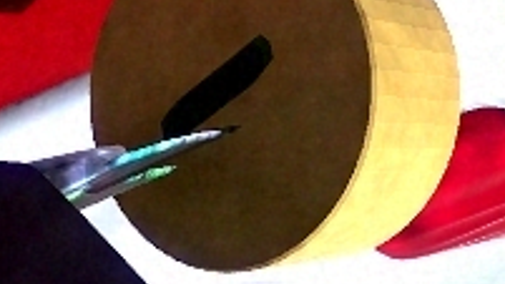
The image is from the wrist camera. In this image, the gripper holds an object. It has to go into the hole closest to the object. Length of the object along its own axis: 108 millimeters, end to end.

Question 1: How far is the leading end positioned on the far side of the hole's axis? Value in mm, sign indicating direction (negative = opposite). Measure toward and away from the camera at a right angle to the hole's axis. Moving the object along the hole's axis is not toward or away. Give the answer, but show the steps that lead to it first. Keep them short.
Leading end at (212, 144), hole at (214, 92)
Gap along the axis ≈ 5.8 mm
Pushed straight in, it lands at (235, 145)
Its miss has a component of 23.0 px to the near side
Scale that way ≈ 5.08 px/mm
Offset = 23.0 / 5.08 = 4.5 mm
=> -4.5
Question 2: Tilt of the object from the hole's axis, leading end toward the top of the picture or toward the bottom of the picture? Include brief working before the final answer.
Leading end at (212, 144)
30 mm back along its center line: (84, 188)
If it were straight, that would be at (69, 142)
The difference has a component of 44.5 px toward the bottom of the picture
At about 7.66 px/mm, that's 44.5 / 7.66 = 5.8 mm
Its back end leans asin(5.8 / 30) = 11° that way, so its leading end points toward the top of the picture
=> Up
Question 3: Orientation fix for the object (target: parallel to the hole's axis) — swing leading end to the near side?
Yes
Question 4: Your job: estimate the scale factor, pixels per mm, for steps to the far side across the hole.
5.0
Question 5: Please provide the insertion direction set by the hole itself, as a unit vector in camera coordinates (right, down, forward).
[0.69, 0.03, 0.72]
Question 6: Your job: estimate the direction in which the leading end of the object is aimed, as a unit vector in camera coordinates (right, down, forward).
[0.62, -0.17, 0.76]
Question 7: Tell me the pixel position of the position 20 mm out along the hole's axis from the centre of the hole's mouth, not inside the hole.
(128, 86)
